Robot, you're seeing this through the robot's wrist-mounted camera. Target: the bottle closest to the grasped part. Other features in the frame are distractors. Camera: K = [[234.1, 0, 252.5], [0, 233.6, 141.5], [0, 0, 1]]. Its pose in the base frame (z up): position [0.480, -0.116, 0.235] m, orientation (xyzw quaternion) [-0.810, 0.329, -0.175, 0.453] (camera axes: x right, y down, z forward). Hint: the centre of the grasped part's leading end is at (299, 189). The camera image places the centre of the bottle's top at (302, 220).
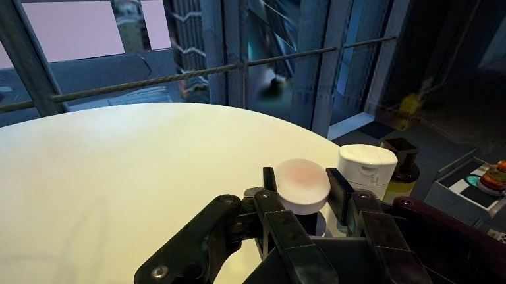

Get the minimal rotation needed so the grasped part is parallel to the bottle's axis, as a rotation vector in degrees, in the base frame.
[-7, 8, 0]
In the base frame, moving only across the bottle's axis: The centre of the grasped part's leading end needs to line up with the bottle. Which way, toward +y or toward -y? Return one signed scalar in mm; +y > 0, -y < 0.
-7.0
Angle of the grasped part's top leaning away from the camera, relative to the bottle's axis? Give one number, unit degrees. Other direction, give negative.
-10
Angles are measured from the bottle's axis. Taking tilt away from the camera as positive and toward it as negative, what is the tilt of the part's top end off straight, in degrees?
-10°
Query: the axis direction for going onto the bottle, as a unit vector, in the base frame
[0.00, 0.00, -1.00]
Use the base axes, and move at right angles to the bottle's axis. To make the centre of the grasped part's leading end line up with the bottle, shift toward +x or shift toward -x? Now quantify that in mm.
-x, 2.1 mm
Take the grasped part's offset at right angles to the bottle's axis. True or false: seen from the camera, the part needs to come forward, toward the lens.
True
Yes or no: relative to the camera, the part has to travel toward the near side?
Yes
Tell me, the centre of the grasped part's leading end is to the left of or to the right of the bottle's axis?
Left
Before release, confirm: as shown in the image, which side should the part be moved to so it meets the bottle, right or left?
Right
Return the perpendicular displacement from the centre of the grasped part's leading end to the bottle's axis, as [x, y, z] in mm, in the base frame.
[-2.1, -7.0, 0.0]
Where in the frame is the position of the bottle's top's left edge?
(278, 215)
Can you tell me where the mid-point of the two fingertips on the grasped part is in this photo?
(298, 180)
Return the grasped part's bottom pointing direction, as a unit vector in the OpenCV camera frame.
[0.02, 0.74, 0.67]
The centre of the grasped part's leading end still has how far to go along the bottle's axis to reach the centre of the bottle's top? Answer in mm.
24.4 mm
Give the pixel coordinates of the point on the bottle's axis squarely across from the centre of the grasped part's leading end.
(305, 196)
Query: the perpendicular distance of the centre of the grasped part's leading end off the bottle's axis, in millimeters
7.3 mm
